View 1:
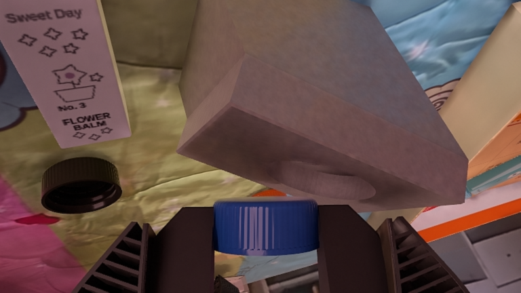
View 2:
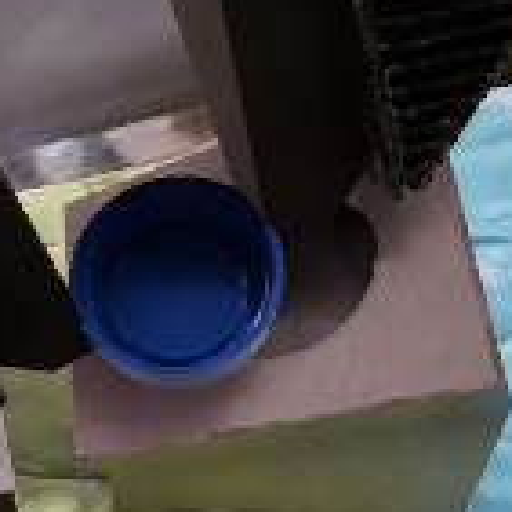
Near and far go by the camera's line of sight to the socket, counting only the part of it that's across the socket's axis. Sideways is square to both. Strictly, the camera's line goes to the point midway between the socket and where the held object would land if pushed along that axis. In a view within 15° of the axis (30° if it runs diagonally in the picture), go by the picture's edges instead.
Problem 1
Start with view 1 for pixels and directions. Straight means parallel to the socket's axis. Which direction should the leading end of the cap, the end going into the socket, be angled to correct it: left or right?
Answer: right

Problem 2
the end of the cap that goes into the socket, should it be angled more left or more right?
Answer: right

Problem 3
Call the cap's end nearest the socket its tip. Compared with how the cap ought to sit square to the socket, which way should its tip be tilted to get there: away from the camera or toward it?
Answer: Away from the camera

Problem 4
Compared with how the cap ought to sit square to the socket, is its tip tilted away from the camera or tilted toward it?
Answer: Toward it

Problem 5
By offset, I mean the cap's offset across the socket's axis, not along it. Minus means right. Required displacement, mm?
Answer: -14.6 mm

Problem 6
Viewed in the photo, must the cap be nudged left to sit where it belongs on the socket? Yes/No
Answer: No
